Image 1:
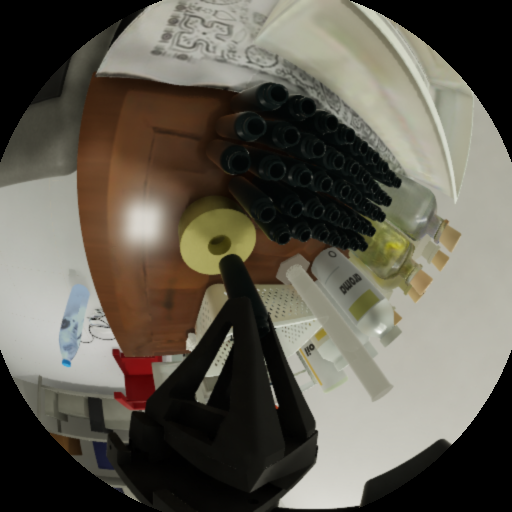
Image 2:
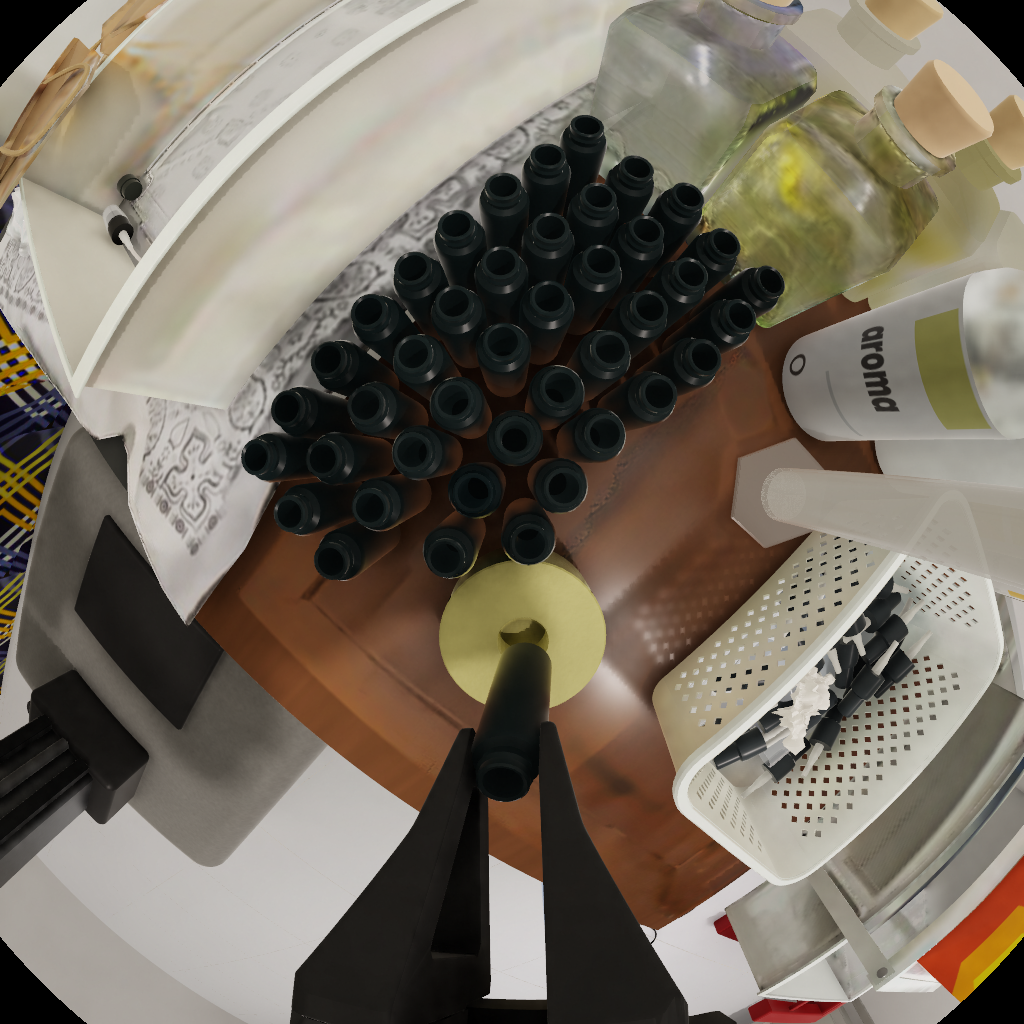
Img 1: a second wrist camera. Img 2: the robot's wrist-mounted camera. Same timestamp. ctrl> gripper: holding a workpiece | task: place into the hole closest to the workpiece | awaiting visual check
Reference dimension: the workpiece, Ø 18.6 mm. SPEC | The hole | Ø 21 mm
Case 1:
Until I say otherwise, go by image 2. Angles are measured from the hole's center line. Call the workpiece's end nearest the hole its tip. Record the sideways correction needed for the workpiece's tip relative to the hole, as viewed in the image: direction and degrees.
Left, 6.1°

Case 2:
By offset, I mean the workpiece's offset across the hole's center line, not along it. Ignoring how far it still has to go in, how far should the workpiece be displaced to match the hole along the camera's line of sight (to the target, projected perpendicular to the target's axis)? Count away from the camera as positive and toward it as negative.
+2.0 mm

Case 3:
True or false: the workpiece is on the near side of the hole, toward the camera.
True

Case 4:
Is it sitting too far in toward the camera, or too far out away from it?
Too far in toward the camera
